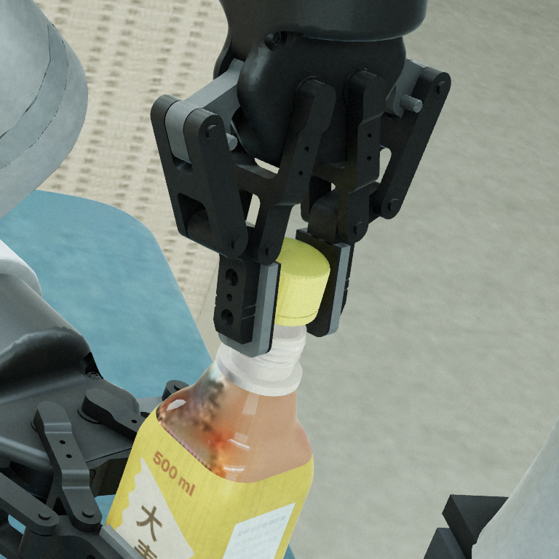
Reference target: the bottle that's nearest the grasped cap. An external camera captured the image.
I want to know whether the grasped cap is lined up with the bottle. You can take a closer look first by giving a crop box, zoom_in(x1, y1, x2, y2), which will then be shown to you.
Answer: zoom_in(200, 230, 350, 380)
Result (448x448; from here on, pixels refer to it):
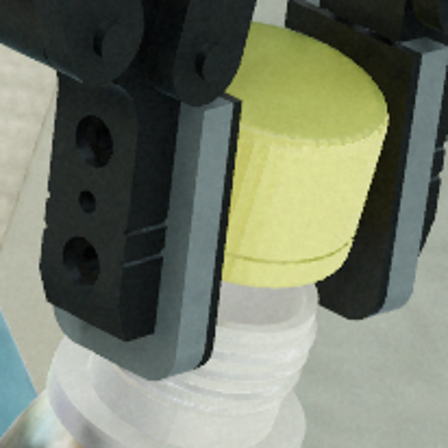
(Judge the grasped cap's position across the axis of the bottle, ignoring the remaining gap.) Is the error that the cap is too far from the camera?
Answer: Yes
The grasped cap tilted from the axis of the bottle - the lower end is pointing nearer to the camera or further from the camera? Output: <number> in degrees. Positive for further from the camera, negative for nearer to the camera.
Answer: -1
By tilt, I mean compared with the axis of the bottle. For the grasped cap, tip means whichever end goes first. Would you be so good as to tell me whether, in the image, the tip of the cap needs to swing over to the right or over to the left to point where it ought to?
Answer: It needs to swing 2° over to the left.
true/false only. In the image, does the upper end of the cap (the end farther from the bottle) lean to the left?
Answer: true
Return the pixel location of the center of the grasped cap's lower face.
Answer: (229, 221)
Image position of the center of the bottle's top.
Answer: (224, 273)
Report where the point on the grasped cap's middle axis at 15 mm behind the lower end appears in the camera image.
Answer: (260, 121)
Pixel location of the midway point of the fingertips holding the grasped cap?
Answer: (237, 274)
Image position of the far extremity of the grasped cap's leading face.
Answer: (249, 165)
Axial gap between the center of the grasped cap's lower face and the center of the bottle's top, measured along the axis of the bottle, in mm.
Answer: 7 mm
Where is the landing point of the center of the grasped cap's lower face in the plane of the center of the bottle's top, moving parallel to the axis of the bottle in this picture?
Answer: (213, 265)
